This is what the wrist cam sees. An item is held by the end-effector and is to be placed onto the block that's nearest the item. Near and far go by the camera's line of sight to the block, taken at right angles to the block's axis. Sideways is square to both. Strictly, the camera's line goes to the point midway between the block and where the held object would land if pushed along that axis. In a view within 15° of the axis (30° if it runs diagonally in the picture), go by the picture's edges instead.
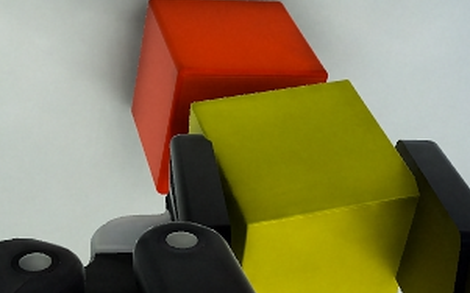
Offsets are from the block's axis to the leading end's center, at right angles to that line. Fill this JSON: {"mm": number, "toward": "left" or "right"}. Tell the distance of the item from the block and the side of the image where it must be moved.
{"mm": 2.0, "toward": "left"}
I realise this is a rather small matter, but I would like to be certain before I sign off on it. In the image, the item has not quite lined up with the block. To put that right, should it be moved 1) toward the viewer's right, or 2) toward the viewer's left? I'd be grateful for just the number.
2
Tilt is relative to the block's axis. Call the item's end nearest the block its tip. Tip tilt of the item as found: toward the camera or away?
As found, the tip is tilted 6° toward the camera.
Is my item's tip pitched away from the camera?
No.
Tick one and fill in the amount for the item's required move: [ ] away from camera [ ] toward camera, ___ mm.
Away from camera, 3.2 mm
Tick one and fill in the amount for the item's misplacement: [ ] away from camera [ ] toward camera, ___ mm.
Toward camera, 3.2 mm
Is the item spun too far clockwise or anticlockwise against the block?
anticlockwise
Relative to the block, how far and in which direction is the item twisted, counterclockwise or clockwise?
It's twisted 8° counterclockwise.
